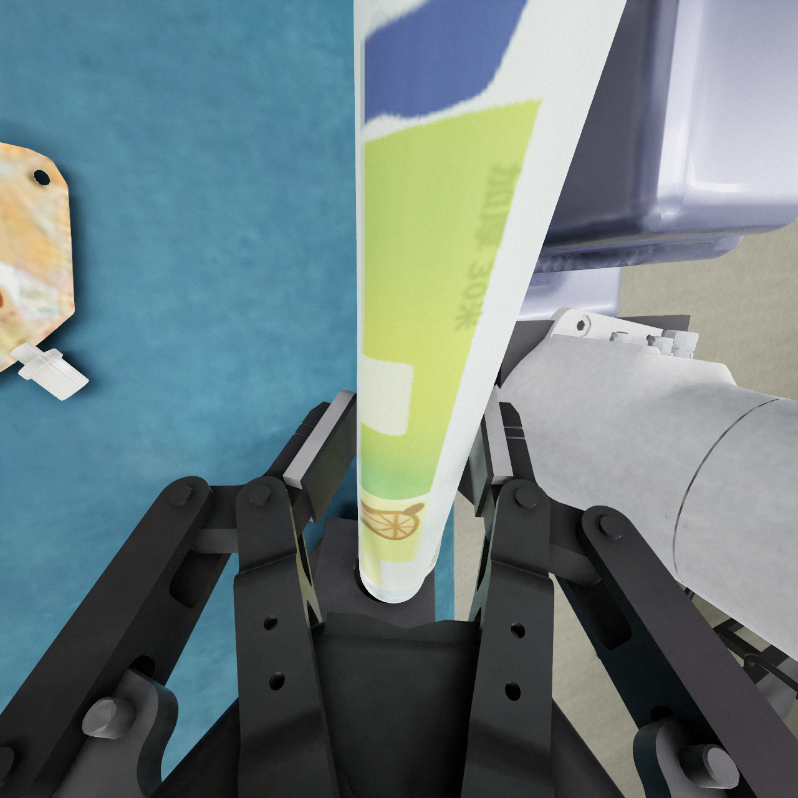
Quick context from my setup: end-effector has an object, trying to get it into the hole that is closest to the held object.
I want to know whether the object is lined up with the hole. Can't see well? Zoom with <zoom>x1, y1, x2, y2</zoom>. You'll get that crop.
<zoom>200, 390, 530, 720</zoom>
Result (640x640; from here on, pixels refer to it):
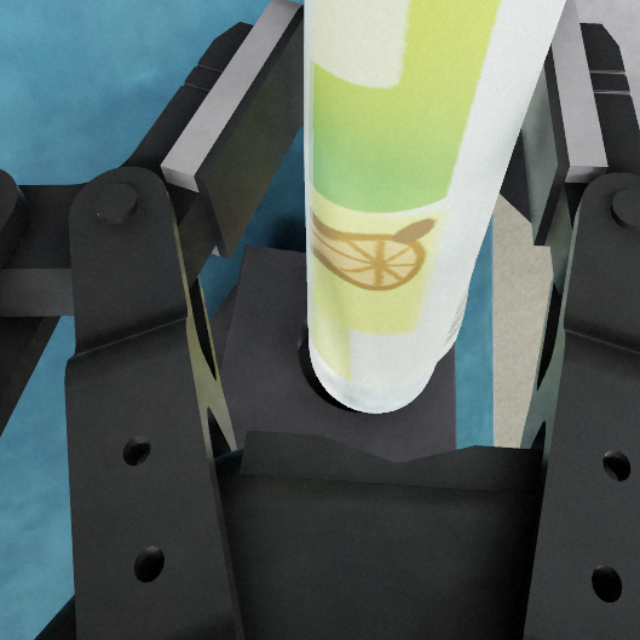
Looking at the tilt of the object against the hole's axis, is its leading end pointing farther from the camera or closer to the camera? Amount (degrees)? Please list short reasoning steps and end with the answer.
Leading end at (373, 346)
50 mm back along its center line: (386, 262)
If it were straight, that would be at (404, 256)
The difference has a component of 11.8 px closer to the camera
At about 3.92 px/mm, that's 11.8 / 3.92 = 3.0 mm
Its rear end leans asin(3.0 / 50) = 3° that way, so its leading end points farther from the camera
So: 3 deg farther
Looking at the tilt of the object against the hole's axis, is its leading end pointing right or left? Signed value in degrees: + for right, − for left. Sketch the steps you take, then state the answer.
Leading end at (373, 346)
50 mm back along its center line: (386, 262)
If it were straight, that would be at (404, 256)
The difference has a component of 15.3 px left
At about 4.36 px/mm, that's 15.3 / 4.36 = 3.5 mm
Its rear end leans asin(3.5 / 50) = 4° that way, so its leading end points right
So: 4
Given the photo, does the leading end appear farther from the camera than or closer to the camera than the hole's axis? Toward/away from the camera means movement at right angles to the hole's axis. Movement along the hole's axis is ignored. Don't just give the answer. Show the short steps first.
Leading end at (373, 346), hole at (358, 347)
Gap along the axis ≈ 19.5 mm
Pushed straight in, it lands at (363, 373)
Its miss has a component of 22.1 px closer to the camera
Scale that way ≈ 3.38 px/mm
Offset = 22.1 / 3.38 = 6.5 mm
So: closer
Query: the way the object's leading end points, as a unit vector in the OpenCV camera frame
[-0.07, 0.70, 0.71]
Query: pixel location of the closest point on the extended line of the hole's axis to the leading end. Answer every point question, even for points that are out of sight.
(367, 319)
